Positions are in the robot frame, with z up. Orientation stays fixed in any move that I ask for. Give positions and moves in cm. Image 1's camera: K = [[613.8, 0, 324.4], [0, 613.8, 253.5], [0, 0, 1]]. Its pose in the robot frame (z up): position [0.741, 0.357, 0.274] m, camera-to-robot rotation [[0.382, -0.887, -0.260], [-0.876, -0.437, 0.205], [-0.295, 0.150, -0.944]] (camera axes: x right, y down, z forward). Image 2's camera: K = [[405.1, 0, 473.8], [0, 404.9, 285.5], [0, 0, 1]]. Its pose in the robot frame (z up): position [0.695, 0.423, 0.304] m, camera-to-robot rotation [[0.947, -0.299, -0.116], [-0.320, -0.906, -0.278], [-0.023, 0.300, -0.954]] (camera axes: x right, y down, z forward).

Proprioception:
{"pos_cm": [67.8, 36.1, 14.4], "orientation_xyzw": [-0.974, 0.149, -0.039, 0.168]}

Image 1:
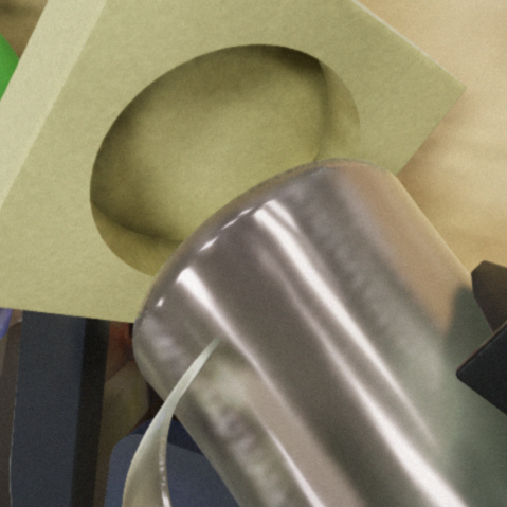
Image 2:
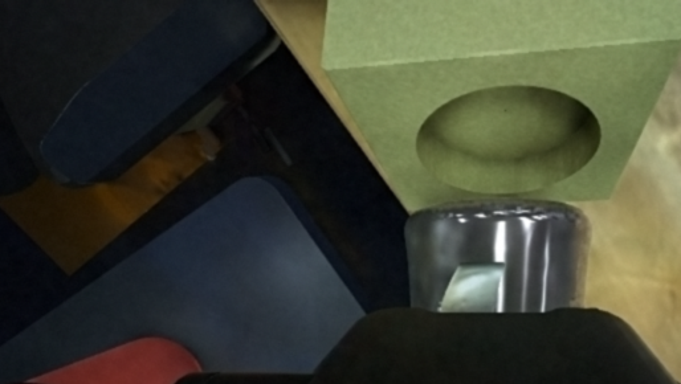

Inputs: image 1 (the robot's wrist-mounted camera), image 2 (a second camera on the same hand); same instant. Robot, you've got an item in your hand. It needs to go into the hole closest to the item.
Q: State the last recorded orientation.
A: [-0.974, 0.149, -0.039, 0.168]

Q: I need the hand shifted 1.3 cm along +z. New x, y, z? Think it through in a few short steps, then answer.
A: Now at [67.8, 36.1, 14.4]
Move by [0.0, 0.0, 1.3]
x: 67.8 + 0.0 = 67.8
y: 36.1 + 0.0 = 36.1
z: 14.4 + 1.3 = 15.7
So: [67.8, 36.1, 15.7]
